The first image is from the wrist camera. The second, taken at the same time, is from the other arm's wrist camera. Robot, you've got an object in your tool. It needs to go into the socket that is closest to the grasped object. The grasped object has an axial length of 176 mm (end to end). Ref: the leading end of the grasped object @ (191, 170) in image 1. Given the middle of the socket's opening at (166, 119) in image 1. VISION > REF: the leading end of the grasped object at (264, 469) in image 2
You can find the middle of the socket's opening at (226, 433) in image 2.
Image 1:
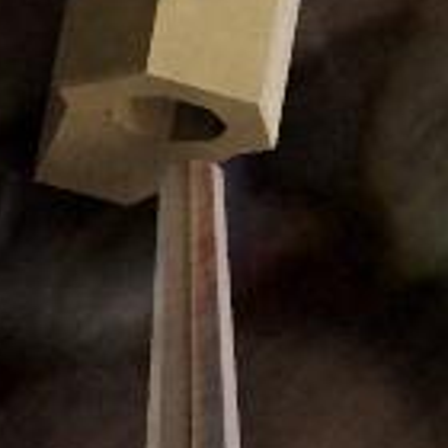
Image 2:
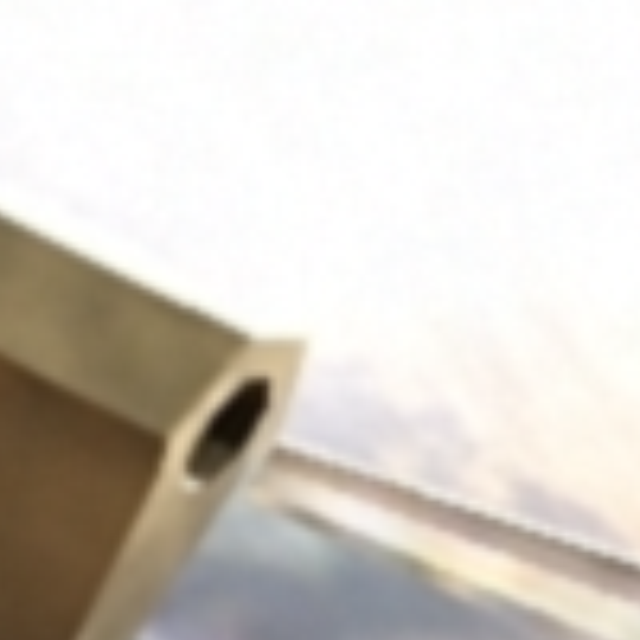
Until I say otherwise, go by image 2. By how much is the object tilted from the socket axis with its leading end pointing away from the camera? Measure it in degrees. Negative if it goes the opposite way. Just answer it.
-8.1
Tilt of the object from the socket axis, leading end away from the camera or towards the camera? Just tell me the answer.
Towards
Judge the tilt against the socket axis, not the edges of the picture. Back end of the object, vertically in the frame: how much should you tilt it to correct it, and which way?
5.3°, down
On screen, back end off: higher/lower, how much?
Higher, 5.3°
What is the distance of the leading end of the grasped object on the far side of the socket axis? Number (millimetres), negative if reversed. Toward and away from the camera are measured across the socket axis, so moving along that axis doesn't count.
4.4
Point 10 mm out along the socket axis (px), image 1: (149, 217)
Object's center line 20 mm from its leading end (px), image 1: (192, 368)
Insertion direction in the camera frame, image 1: [0.18, -0.96, 0.20]
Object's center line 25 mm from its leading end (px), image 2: (521, 570)
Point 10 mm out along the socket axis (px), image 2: (317, 480)
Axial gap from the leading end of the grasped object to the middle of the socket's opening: 3.4 mm
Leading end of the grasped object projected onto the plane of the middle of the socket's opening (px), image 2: (233, 453)
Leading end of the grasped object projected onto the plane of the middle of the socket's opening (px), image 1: (196, 137)
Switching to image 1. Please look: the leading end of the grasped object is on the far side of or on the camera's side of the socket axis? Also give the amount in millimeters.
Far side, 3.4 mm
